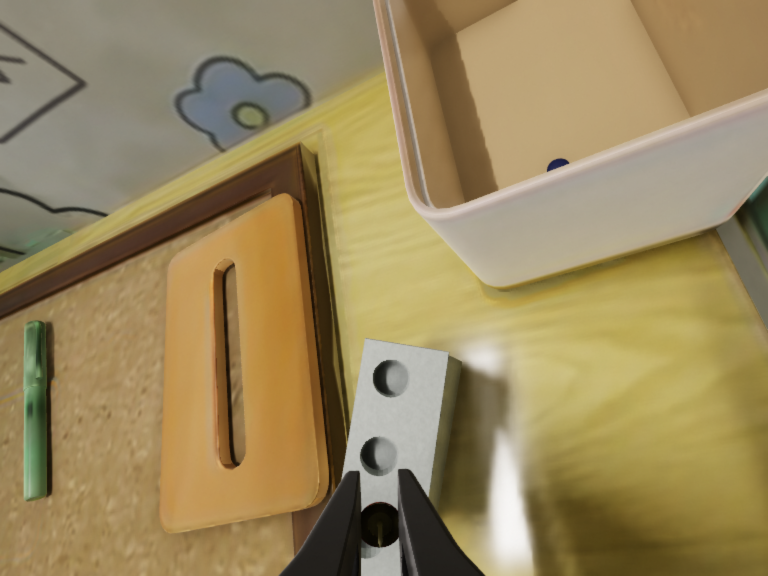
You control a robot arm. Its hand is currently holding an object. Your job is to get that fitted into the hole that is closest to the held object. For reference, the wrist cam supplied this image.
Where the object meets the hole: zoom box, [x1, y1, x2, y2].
[310, 360, 510, 560]
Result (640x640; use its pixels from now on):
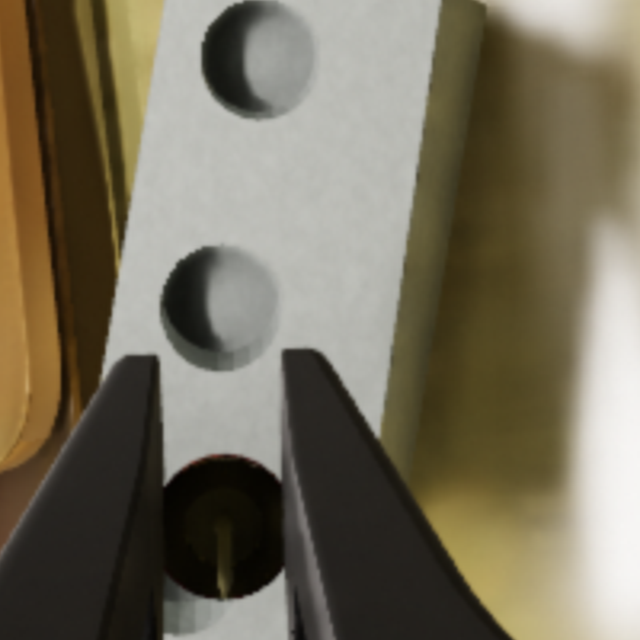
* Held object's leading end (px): [223, 509]
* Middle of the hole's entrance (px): [220, 308]
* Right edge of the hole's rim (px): [282, 306]
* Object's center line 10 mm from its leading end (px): [224, 592]
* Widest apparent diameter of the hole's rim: 128 px
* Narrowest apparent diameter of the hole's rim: 122 px
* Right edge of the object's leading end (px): [289, 508]
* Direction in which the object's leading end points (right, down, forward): [-0.02, -0.01, 1.00]
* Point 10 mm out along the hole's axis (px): [221, 337]
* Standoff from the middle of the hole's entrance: 33.5 mm
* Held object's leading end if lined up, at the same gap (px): [223, 430]
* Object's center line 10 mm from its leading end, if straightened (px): [224, 572]
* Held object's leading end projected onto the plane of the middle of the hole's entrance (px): [221, 367]

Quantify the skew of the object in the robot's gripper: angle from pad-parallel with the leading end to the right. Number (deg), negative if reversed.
0

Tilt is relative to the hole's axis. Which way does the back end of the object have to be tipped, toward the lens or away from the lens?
Toward the lens

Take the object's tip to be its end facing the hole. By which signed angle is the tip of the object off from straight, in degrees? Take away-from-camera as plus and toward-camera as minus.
-8°

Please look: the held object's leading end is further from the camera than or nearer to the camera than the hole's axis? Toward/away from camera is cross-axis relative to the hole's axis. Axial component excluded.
Further

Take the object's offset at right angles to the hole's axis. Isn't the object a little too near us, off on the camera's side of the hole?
No
